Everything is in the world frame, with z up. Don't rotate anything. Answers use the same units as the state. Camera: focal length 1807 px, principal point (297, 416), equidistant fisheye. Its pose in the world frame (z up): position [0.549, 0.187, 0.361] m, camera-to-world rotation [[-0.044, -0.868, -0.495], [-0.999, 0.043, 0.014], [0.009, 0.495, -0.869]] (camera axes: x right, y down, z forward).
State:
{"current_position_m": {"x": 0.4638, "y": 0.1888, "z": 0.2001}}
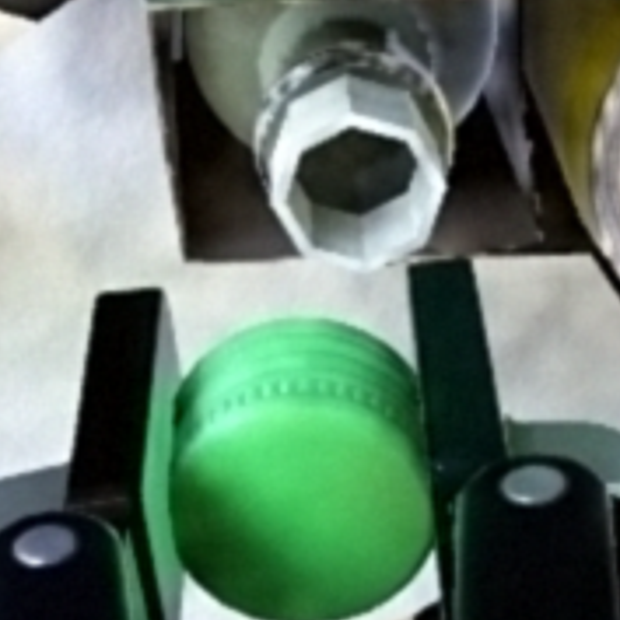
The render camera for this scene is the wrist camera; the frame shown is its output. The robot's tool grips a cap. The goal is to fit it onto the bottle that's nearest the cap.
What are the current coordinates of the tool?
{"x": 0.4638, "y": 0.1888, "z": 0.2001}
